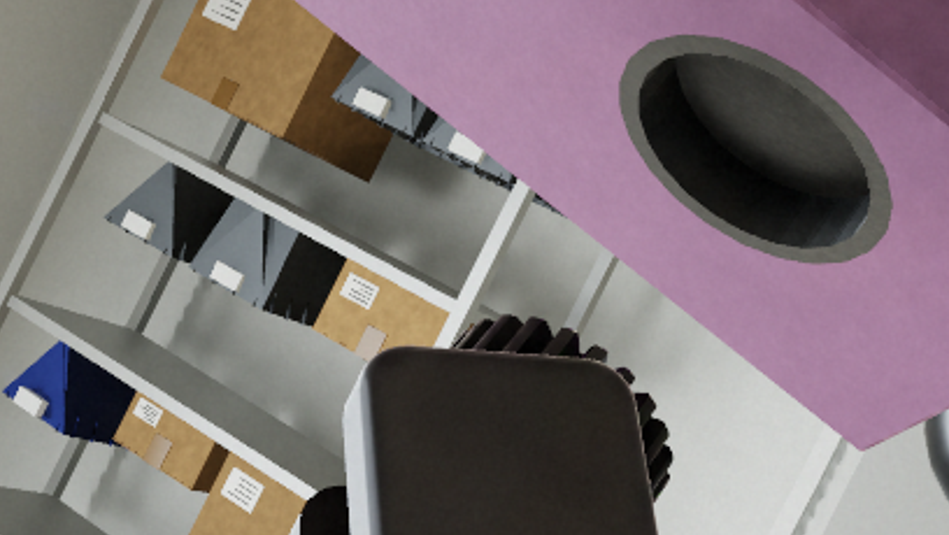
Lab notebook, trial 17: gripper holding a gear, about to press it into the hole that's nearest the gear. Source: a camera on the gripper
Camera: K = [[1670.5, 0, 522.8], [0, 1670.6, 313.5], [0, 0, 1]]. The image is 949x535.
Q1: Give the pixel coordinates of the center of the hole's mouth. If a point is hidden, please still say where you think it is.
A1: (750, 154)

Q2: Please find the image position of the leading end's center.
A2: (562, 411)

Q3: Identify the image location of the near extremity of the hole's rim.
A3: (797, 89)

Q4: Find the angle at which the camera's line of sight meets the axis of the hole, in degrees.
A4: 56 degrees

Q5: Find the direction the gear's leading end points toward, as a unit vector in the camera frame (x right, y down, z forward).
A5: [0.50, -0.61, 0.62]

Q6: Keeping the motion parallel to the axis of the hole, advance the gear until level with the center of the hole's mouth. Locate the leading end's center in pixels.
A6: (748, 154)

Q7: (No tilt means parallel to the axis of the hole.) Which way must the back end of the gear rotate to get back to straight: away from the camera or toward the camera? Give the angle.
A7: Away from the camera, 13°

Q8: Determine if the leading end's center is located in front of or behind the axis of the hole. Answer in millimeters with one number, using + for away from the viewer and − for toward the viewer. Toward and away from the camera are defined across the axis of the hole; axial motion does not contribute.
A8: 0
